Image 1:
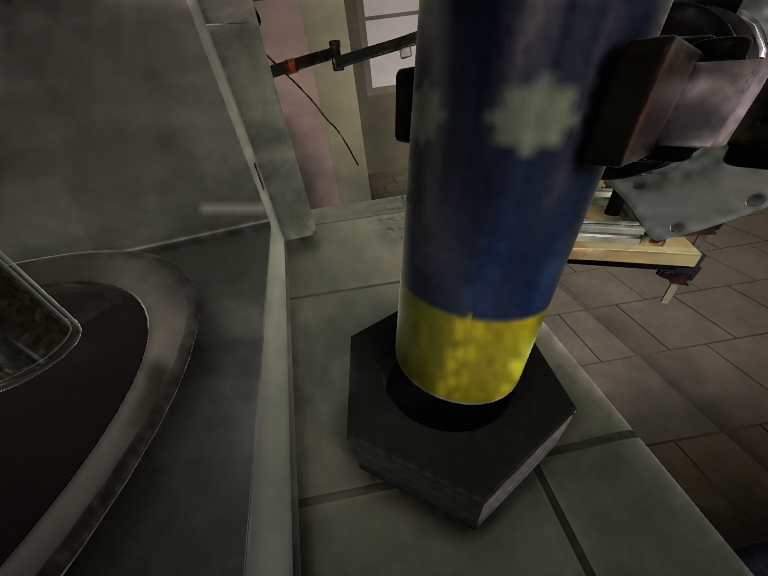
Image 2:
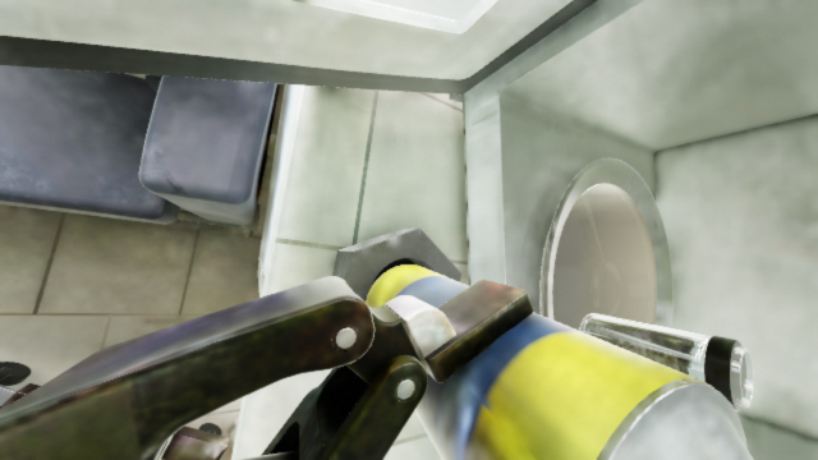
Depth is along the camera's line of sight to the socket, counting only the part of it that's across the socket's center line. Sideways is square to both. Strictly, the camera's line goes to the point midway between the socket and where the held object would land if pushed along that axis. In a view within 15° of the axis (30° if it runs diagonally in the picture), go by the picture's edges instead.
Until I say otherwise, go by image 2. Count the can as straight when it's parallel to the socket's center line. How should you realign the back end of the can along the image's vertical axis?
Tilt it up
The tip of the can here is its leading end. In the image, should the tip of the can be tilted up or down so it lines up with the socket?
down
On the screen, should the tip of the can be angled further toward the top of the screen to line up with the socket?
No
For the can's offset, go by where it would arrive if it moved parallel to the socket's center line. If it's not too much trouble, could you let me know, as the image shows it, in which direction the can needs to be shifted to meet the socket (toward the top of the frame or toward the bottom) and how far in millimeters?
Toward the top of the frame, 3 mm
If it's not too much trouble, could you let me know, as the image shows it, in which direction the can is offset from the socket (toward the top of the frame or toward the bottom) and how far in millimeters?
Toward the bottom of the frame, 3 mm
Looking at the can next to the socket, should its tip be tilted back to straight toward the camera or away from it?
Its tip should be tilted back toward the camera.
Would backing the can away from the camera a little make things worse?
No
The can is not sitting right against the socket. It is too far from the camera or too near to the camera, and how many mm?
Too near to the camera, by 4 mm.
